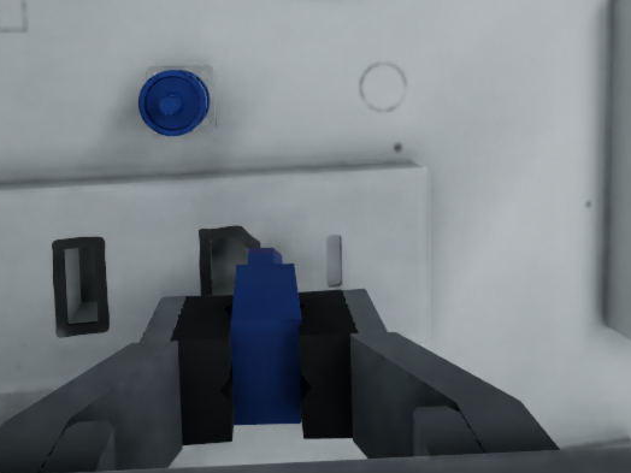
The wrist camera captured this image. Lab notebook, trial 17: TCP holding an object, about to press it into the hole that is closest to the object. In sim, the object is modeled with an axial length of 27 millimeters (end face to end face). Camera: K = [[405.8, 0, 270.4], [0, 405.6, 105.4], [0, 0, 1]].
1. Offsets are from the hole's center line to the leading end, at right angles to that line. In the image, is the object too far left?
No

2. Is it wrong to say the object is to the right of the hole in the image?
No

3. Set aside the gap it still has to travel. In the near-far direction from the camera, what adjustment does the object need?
Move it farther from the camera.

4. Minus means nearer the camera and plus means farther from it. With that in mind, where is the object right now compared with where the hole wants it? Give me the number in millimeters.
-1 mm

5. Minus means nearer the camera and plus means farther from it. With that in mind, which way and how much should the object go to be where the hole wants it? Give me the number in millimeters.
+1 mm

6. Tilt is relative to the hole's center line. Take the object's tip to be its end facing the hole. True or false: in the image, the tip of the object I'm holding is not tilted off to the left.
True

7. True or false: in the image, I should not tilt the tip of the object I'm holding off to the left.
False

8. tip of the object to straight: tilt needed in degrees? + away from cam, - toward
+7°

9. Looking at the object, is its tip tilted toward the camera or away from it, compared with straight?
toward

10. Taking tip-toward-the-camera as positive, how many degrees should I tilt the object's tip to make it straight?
-7 degrees
